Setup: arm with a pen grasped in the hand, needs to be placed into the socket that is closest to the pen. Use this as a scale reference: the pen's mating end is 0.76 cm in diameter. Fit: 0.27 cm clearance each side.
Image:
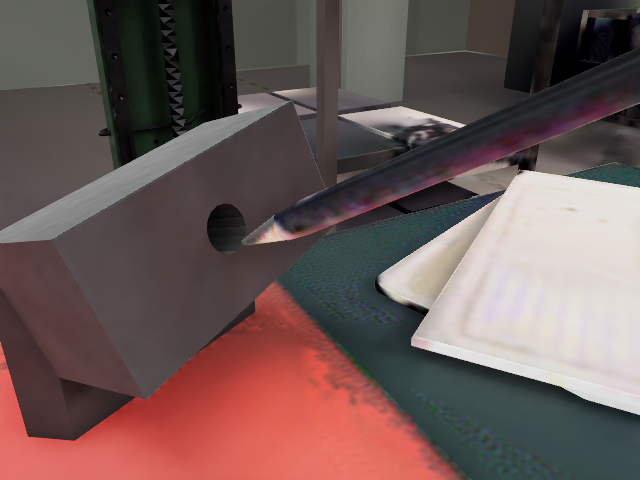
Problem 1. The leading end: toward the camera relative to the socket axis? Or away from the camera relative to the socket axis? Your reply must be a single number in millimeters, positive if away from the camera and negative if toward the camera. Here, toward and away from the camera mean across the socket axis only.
1.0
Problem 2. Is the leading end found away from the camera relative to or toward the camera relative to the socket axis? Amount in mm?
1.0 mm away
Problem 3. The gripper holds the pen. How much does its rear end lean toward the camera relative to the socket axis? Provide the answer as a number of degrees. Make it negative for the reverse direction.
-3
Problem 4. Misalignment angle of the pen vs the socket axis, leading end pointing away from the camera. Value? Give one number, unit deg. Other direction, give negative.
-3
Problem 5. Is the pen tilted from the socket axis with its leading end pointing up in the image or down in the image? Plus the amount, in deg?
15° down
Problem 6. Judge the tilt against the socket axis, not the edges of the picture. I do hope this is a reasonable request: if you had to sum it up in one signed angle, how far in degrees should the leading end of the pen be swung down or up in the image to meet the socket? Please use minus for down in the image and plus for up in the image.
+15°
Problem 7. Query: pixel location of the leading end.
(243, 242)
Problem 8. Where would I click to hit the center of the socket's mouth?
(227, 228)
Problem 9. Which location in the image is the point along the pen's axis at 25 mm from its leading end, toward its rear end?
(319, 210)
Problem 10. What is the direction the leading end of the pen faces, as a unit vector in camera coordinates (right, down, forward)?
[-0.76, 0.29, 0.59]
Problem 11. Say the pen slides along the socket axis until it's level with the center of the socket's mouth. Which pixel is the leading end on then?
(230, 243)
